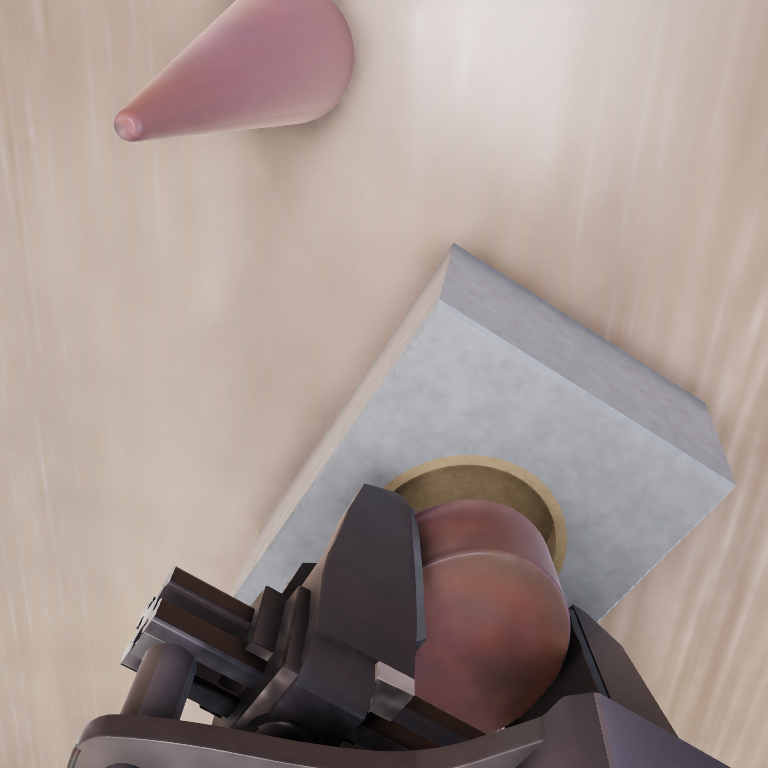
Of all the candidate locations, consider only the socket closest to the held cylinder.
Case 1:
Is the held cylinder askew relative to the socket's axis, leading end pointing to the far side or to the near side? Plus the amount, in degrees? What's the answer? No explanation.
6° to the far side

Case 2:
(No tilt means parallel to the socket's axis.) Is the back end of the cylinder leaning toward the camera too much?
Yes

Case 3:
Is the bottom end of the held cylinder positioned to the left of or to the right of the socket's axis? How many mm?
0.1 mm right

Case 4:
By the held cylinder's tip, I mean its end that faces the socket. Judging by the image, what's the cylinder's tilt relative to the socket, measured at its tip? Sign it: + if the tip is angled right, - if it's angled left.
-8°
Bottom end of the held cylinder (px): (451, 592)
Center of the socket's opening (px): (456, 552)
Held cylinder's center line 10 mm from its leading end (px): (456, 626)
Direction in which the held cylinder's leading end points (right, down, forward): [-0.01, -0.36, 0.93]

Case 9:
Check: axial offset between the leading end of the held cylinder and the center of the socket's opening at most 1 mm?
No
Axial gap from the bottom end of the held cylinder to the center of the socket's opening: 11.6 mm
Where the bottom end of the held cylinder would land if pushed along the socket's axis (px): (456, 554)
